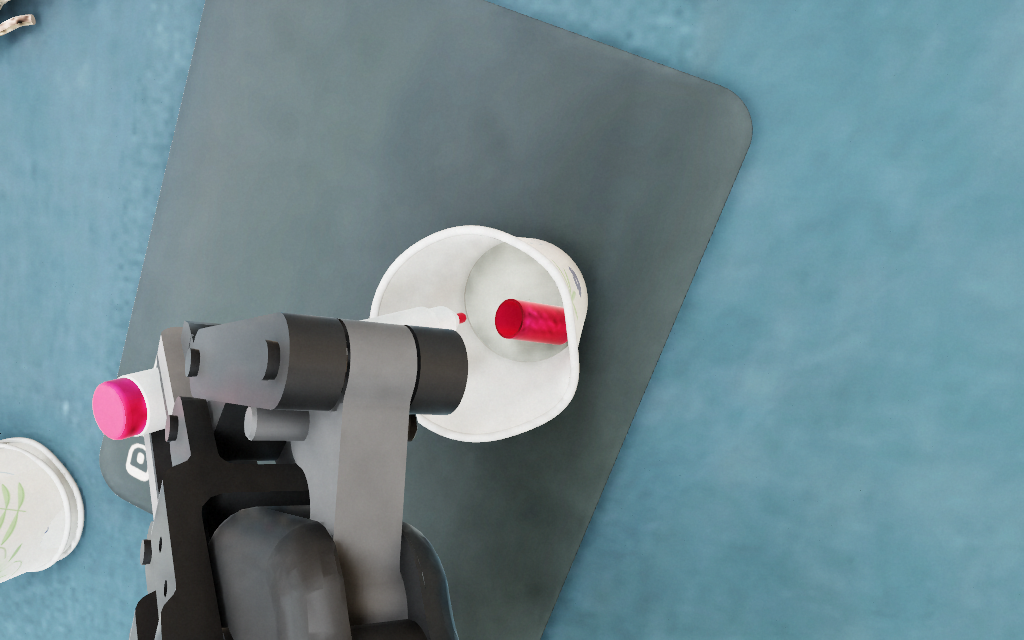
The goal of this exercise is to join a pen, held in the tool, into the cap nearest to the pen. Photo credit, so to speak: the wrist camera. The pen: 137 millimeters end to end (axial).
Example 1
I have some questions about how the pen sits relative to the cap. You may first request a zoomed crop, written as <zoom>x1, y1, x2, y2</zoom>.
<zoom>370, 230, 540, 400</zoom>
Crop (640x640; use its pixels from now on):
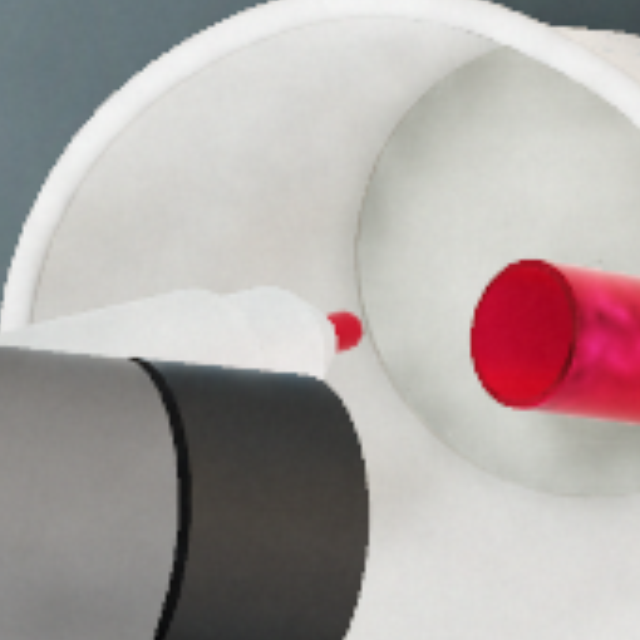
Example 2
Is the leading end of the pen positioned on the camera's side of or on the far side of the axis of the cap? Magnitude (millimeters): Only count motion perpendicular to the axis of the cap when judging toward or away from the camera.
0.6 mm to the far side
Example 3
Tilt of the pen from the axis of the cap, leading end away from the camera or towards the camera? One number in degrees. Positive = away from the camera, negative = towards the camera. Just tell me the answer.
14
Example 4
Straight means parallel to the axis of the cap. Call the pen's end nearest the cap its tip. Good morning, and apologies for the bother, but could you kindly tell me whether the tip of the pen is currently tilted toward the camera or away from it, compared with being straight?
Away
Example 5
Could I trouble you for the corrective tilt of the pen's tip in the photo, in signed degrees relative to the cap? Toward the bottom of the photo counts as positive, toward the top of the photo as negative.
+13°
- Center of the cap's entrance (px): [522, 333]
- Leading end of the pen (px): [352, 328]
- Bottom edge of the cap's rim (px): [513, 399]
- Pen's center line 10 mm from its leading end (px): [292, 344]
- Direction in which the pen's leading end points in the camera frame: [0.51, -0.15, 0.85]
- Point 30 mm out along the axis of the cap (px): [306, 302]
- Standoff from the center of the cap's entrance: 23.1 mm
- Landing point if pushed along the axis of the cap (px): [516, 351]
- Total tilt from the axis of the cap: 19°
